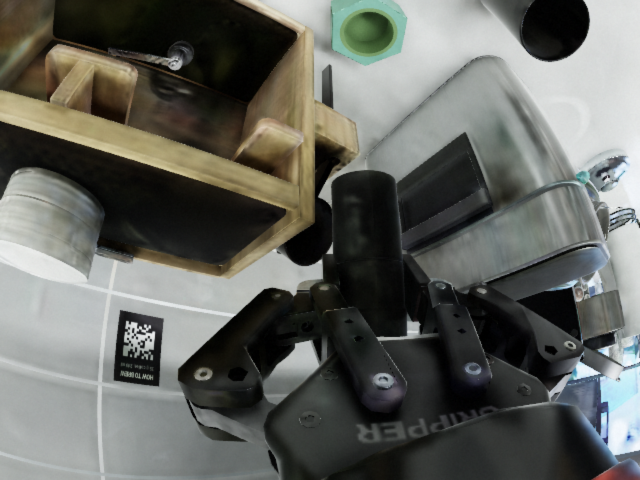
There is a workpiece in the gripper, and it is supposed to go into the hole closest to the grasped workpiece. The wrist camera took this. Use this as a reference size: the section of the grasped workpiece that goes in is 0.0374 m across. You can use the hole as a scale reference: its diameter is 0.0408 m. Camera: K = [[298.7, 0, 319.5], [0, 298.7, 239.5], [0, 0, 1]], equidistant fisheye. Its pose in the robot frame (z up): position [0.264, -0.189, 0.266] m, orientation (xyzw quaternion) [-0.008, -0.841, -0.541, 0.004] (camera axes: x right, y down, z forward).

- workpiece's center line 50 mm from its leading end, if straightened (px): (371, 266)
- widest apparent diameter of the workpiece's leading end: 65 px
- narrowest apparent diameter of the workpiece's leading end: 26 px
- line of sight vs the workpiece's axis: 67°
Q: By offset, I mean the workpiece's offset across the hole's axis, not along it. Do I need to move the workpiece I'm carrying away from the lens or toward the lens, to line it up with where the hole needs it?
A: I need to move it toward the lens.
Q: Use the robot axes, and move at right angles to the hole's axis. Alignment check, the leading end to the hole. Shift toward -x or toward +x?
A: -x
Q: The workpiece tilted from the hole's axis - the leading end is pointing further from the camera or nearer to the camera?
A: nearer
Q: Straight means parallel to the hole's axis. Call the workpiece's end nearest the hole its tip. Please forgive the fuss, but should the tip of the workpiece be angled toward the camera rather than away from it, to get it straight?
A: No
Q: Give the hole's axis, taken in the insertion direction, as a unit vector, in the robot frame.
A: [0.00, 0.00, -1.00]
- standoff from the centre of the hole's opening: 135 mm
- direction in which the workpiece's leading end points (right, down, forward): [-0.02, -0.97, 0.23]
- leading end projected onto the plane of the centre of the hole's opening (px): (346, 59)
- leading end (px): (363, 183)
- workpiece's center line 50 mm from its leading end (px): (368, 270)
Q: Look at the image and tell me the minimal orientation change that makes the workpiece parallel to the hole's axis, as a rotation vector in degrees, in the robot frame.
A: [11, 0, 0]
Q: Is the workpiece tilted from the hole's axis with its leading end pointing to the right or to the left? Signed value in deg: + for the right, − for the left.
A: +3
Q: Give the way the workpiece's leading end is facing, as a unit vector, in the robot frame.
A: [0.00, -0.20, -0.98]
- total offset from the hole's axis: 32 mm
